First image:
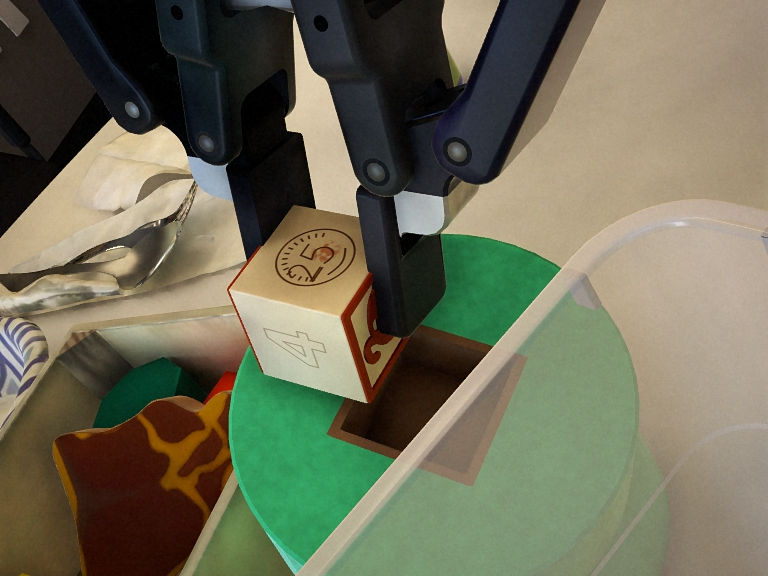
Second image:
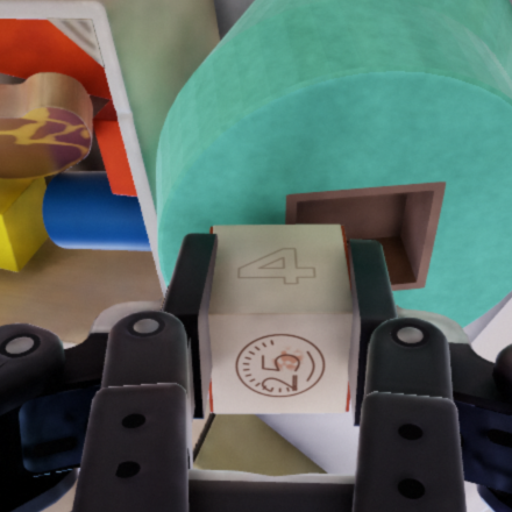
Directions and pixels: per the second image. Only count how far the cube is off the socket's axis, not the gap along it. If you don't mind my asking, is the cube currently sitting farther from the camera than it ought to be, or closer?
closer

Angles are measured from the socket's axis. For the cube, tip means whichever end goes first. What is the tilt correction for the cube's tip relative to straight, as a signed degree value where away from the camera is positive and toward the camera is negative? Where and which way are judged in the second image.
-9°

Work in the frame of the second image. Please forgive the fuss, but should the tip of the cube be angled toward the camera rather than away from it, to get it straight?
Yes

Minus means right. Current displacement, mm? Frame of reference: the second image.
21 mm

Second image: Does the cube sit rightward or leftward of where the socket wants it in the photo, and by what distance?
Leftward, 21 mm

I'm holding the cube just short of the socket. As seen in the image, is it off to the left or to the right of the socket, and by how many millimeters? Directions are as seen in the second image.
To the left, 21 mm

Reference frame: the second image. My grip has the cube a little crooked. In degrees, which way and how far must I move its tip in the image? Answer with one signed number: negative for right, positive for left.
5°

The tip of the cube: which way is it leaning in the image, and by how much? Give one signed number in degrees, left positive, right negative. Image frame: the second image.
-5°

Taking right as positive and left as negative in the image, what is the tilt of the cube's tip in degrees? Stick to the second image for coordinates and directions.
5°
